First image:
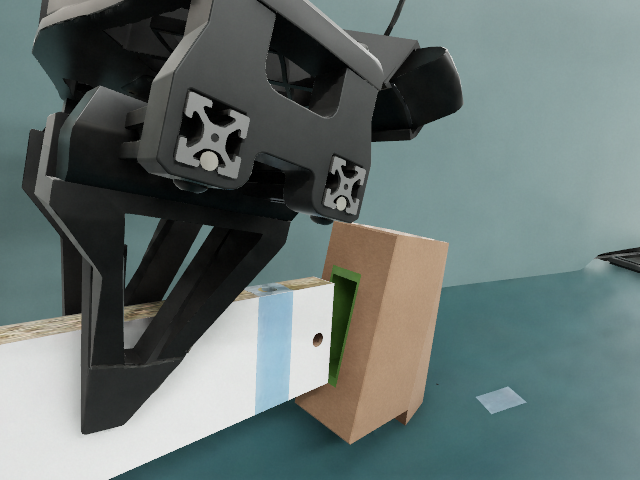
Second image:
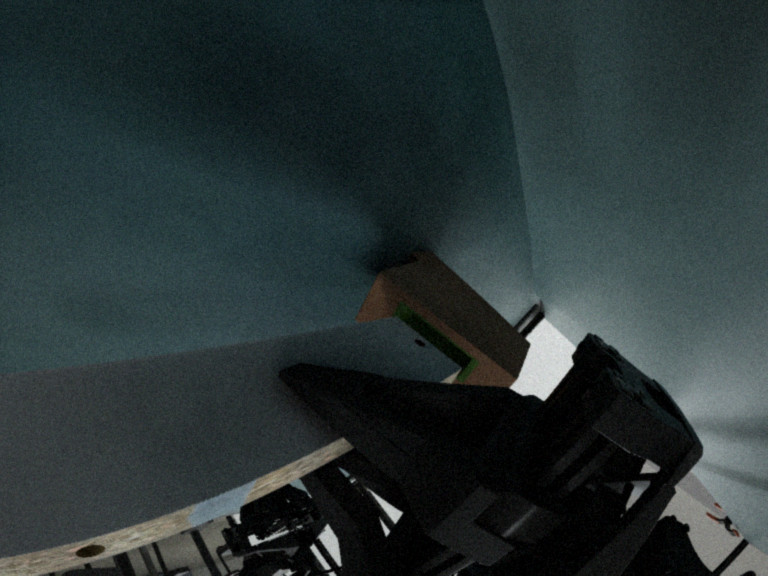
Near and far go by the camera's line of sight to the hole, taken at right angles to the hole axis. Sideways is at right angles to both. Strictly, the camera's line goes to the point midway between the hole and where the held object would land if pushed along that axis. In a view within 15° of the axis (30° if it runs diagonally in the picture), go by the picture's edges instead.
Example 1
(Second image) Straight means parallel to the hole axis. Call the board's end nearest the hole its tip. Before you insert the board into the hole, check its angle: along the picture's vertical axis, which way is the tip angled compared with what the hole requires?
Down

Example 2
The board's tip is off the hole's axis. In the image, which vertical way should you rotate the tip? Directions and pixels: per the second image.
Up

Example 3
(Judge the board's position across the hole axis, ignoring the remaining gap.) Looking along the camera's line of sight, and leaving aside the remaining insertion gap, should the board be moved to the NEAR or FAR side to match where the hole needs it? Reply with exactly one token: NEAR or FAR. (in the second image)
NEAR

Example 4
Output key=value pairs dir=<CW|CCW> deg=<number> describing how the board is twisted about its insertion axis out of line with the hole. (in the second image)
dir=CCW deg=4

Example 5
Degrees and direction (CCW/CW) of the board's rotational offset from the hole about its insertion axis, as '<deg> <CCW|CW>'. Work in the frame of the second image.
4 CCW
